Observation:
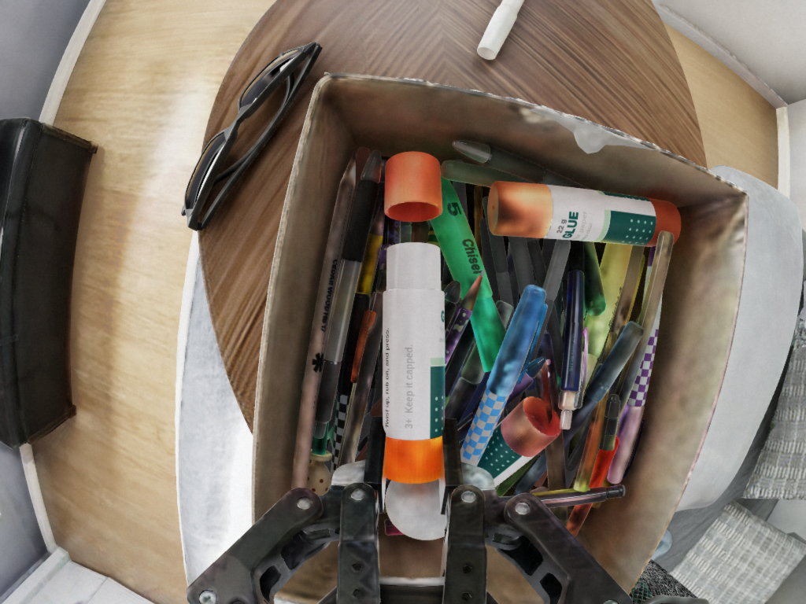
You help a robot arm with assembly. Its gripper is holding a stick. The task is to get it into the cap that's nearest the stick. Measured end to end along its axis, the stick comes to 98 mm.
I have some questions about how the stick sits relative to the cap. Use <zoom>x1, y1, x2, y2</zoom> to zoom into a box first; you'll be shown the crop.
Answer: <zoom>240, 180, 530, 470</zoom>
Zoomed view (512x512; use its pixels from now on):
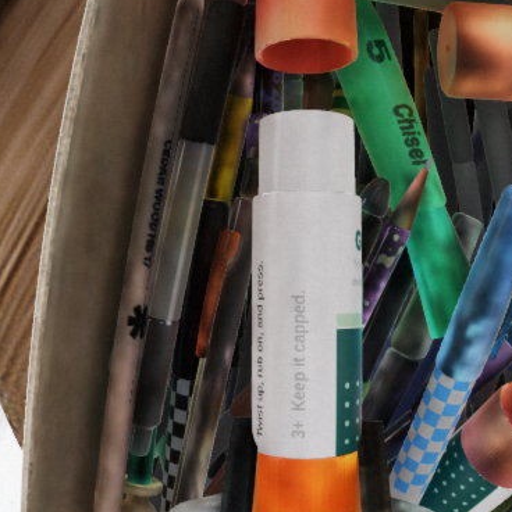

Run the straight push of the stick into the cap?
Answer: Yes. It's lined up and straight, so push it straight in.

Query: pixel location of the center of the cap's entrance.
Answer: (306, 56)

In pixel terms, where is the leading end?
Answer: (306, 122)

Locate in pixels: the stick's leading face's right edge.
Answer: (353, 122)

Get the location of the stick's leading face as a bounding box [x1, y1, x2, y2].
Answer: [259, 109, 353, 134]

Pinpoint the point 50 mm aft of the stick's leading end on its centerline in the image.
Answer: (307, 325)

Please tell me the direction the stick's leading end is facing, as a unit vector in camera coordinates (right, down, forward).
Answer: [0.00, -0.99, 0.13]

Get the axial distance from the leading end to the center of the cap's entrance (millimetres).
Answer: 18 mm

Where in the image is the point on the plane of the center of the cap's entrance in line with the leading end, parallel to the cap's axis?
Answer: (305, 56)
